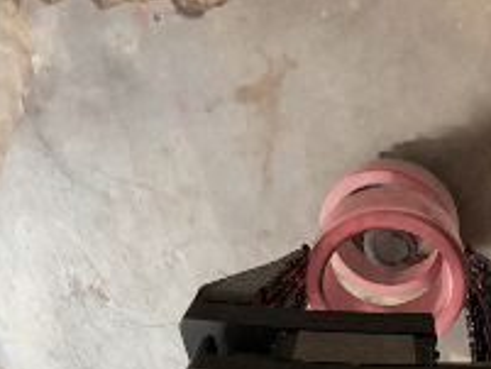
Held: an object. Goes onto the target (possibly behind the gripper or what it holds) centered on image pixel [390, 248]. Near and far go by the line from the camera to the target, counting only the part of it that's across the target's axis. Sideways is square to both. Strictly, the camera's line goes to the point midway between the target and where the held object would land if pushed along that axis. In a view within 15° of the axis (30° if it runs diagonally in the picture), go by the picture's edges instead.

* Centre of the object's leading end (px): (387, 256)
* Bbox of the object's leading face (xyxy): [313, 186, 460, 317]
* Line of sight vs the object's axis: 27.2°
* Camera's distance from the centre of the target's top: 22.4 cm
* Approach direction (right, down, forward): [0.33, -0.32, 0.89]
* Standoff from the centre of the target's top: 8.5 mm
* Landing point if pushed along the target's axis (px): (391, 248)
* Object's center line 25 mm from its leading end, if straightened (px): (372, 282)

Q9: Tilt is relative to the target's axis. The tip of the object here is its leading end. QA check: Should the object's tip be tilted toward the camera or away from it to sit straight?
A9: The tip should be tilted 6.5° toward the camera.

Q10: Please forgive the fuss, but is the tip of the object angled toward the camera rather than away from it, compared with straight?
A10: No

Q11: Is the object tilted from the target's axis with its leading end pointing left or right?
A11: Left

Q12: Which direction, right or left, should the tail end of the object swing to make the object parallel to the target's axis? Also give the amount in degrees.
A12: Left, 12.6°
